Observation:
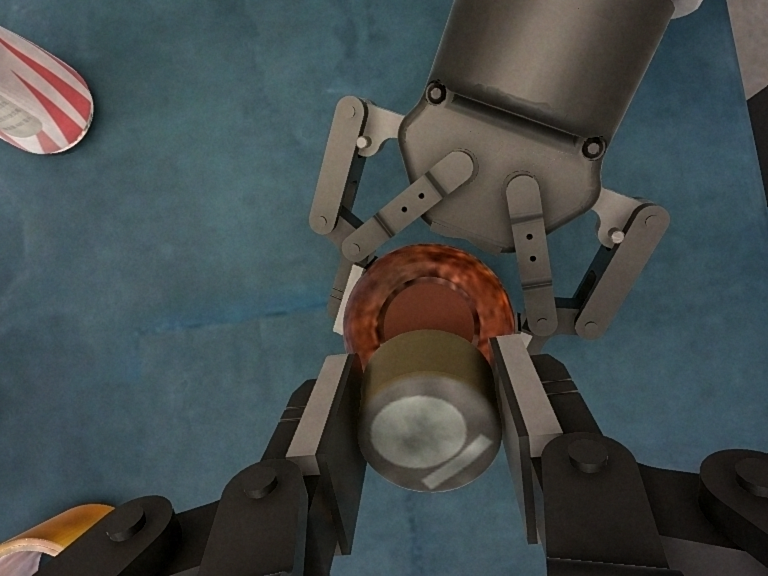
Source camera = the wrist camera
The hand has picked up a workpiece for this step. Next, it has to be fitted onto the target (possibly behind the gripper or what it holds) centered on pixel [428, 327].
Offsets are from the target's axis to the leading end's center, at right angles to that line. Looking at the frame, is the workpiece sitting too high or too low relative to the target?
Too low
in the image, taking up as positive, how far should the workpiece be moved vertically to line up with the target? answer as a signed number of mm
+14.3 mm
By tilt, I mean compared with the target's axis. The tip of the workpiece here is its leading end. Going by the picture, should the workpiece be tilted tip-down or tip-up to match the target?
tip-down
